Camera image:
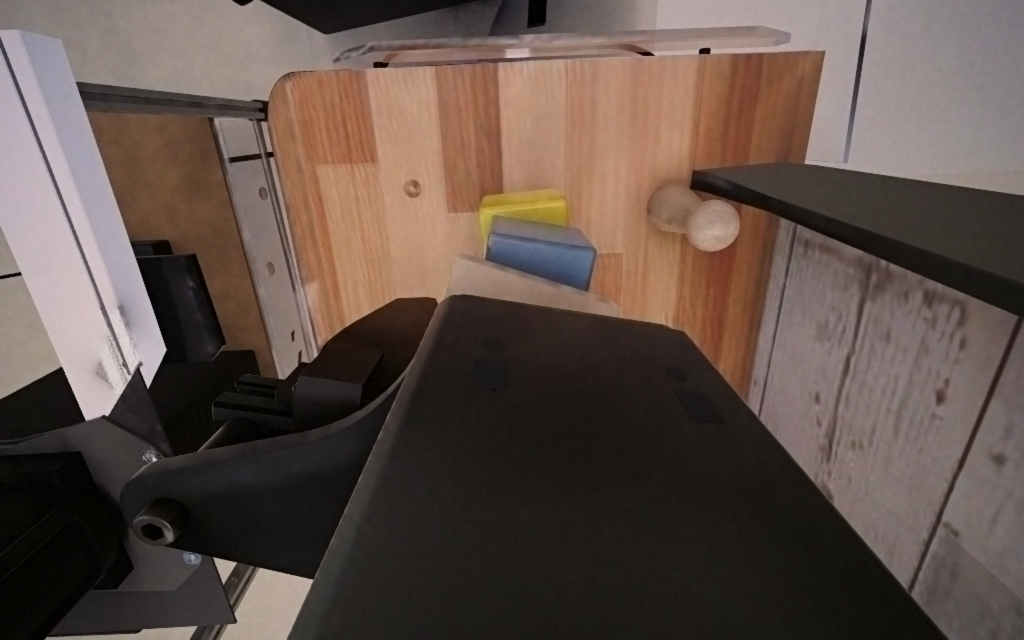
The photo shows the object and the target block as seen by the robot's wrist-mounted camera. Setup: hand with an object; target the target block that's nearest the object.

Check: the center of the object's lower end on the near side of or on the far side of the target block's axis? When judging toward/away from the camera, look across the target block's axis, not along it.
near side

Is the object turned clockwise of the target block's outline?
Yes.

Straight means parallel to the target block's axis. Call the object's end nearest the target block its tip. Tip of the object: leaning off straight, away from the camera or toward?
Away

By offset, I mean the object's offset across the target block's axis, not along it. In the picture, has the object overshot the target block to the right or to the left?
It has overshot to the left.

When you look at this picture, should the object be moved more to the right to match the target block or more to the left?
right

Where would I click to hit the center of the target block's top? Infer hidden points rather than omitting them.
(524, 344)

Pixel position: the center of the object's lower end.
(514, 351)

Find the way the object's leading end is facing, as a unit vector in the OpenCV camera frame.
[-0.03, -0.26, 0.96]

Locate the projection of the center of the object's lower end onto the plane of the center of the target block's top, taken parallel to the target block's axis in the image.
(514, 343)
